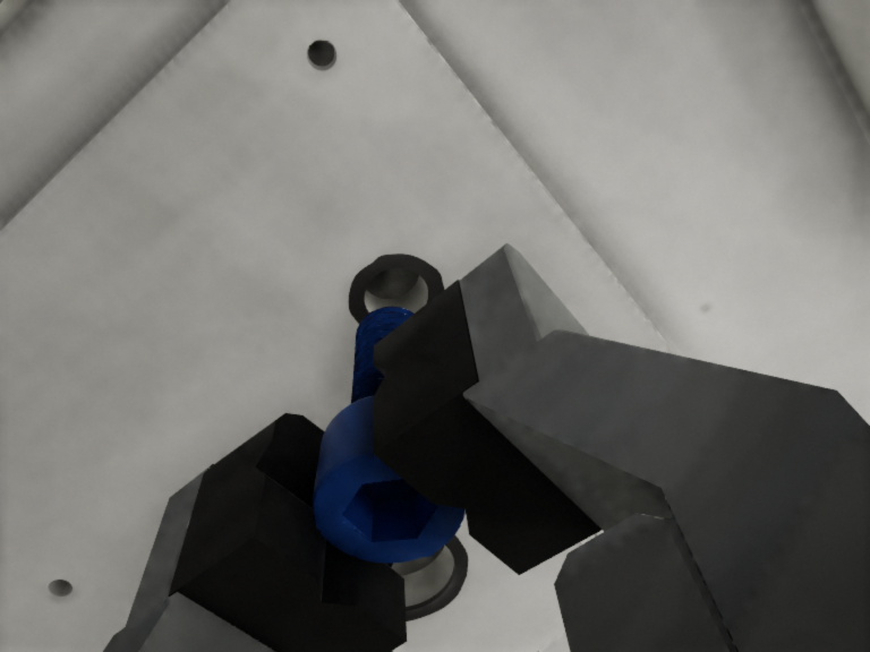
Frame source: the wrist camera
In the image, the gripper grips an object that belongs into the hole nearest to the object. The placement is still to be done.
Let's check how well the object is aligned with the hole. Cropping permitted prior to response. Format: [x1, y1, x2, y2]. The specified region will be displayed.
[160, 160, 560, 560]
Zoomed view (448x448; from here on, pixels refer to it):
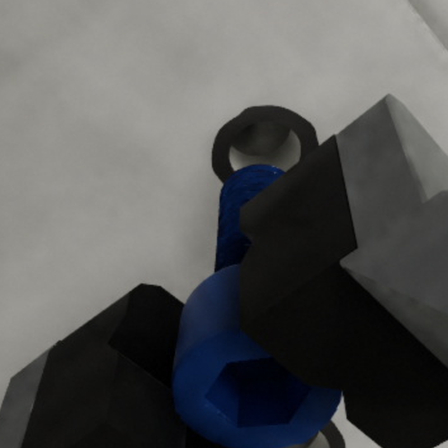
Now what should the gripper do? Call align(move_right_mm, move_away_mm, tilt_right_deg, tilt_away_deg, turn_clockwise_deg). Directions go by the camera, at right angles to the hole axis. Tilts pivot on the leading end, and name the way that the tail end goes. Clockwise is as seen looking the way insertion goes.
align(1.8, 1.6, 7, -3, 0)
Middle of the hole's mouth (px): [265, 154]
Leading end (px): [259, 196]
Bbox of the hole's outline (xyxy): [229, 120, 301, 187]
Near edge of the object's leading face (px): [250, 162]
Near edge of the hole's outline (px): [257, 121]
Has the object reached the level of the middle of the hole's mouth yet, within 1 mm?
No
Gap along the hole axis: 13.5 mm
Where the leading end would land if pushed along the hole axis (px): [248, 146]
